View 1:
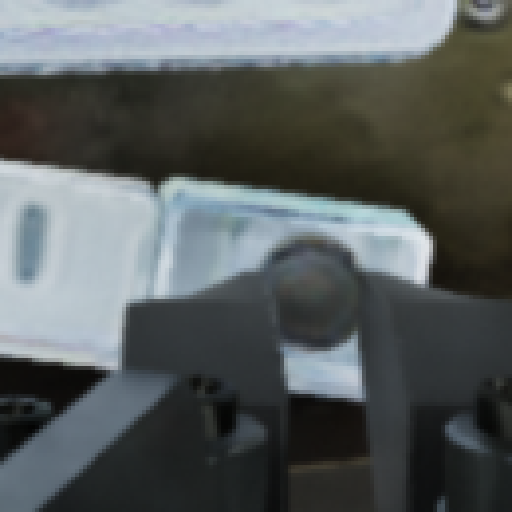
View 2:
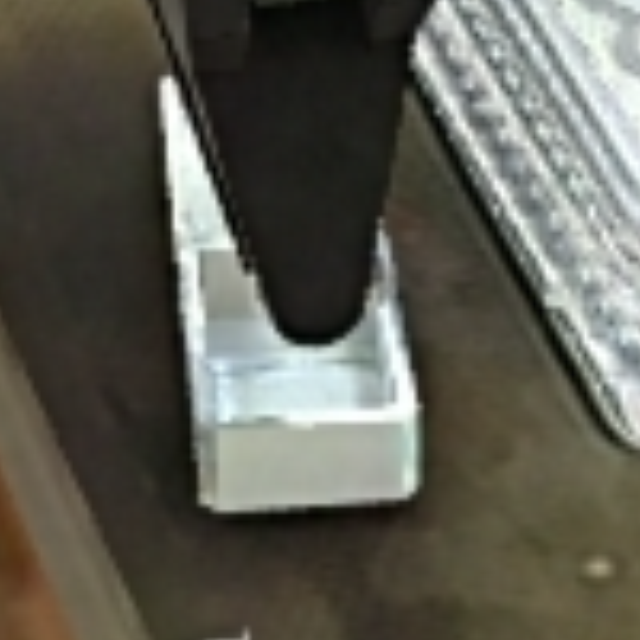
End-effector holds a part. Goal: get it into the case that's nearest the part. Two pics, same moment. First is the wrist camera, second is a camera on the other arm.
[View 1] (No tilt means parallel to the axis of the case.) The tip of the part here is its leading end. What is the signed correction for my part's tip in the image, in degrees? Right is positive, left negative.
-8°
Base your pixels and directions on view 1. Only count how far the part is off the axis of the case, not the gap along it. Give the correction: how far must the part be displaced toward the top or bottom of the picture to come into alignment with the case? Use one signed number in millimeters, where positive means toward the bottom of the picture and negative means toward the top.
+2 mm
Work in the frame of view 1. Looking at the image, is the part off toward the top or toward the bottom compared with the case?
It's off toward the top of the image.
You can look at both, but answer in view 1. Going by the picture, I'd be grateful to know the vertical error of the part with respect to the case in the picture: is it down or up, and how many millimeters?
Up, 2 mm
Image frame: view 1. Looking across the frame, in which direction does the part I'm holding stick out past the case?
To the right.
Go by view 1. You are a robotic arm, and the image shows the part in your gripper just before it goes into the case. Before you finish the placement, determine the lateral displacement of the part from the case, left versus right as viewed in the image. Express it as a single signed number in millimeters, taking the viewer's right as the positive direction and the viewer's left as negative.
+2 mm
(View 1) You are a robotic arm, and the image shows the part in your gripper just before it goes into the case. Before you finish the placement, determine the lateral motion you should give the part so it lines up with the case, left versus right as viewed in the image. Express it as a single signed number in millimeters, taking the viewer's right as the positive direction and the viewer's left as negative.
-2 mm
